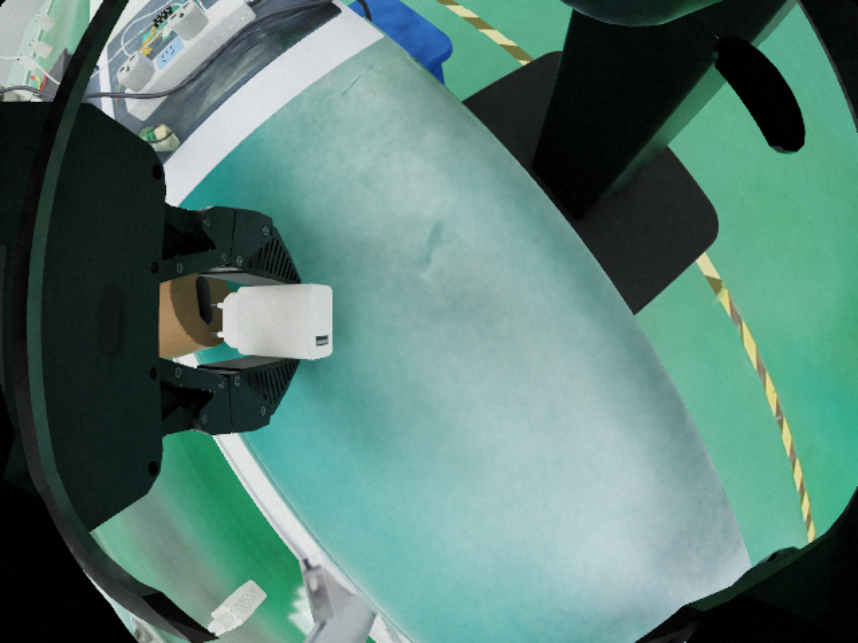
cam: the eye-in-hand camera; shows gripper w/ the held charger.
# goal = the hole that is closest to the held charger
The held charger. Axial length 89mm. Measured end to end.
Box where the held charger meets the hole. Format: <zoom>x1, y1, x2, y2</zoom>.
<zoom>130, 180, 360, 410</zoom>
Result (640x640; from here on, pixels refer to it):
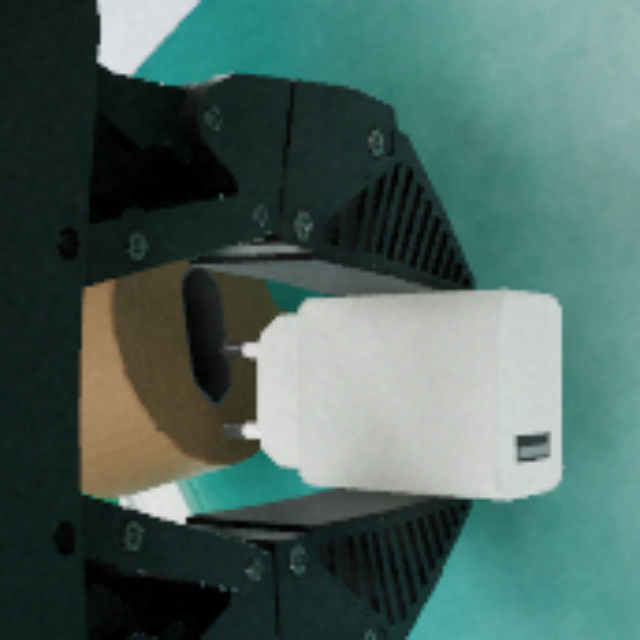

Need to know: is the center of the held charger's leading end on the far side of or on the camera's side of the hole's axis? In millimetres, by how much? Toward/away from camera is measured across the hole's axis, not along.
camera's side, 6 mm

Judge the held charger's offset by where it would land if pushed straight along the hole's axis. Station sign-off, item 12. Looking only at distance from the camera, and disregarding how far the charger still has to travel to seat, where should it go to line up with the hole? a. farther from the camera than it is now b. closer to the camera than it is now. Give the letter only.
a

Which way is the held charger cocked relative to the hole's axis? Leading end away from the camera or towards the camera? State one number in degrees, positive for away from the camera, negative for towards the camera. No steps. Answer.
11

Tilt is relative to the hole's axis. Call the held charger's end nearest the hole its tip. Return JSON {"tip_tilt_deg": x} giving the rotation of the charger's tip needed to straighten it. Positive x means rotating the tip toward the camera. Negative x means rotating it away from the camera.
{"tip_tilt_deg": 11}

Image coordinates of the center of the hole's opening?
(206, 333)

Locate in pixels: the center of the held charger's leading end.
(224, 389)

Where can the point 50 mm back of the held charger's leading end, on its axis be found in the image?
(377, 392)

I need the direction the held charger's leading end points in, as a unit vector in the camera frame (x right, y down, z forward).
[-0.97, -0.01, 0.25]

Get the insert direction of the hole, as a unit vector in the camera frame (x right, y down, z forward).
[-0.96, 0.24, 0.13]

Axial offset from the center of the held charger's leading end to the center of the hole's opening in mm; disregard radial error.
5 mm

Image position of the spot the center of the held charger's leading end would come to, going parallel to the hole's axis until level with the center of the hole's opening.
(209, 395)
